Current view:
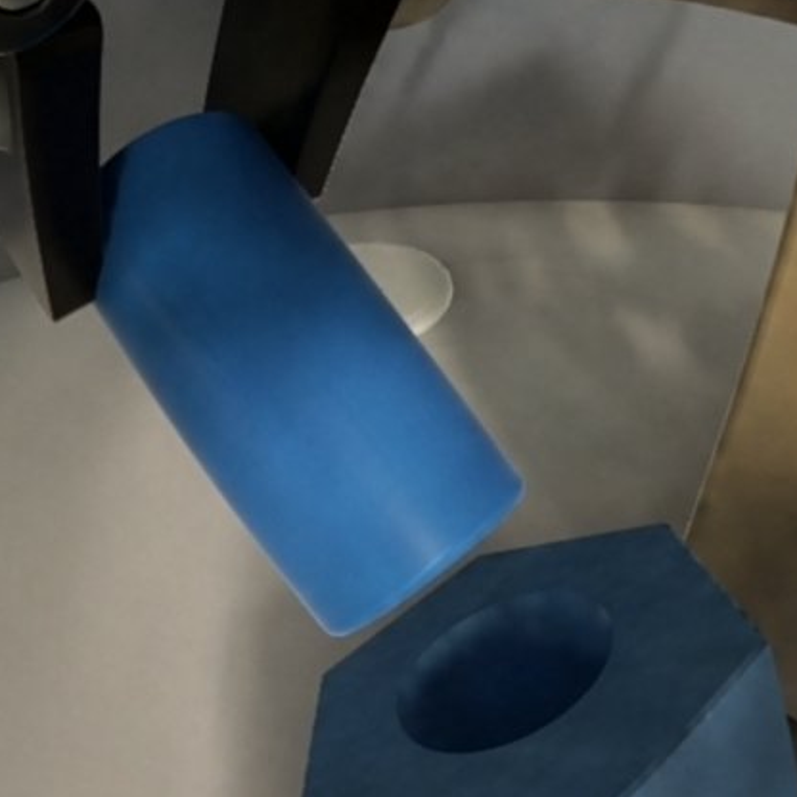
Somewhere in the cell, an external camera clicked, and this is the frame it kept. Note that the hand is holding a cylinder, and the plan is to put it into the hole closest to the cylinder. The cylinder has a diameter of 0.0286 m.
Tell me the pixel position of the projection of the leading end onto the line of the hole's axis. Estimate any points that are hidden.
(444, 560)
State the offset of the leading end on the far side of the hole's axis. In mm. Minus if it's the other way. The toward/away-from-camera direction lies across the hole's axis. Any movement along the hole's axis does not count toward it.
+1.7
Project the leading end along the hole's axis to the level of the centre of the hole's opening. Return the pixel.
(486, 663)
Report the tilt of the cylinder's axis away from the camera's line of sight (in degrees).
84
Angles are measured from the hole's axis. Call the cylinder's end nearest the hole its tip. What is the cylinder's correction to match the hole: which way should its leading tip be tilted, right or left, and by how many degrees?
Left, 9 degrees
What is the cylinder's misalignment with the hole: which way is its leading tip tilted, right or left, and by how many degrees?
Right, 9 degrees
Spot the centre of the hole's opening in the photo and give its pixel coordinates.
(501, 664)
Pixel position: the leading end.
(429, 562)
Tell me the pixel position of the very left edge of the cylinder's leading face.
(333, 637)
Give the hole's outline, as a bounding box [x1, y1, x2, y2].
[397, 591, 613, 753]
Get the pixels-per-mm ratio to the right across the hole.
8.1
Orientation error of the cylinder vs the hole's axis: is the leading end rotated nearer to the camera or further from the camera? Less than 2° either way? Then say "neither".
nearer
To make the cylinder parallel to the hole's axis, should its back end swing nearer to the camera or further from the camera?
nearer
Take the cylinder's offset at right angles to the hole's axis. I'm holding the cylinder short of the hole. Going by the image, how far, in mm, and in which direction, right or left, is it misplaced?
1.5 mm, left
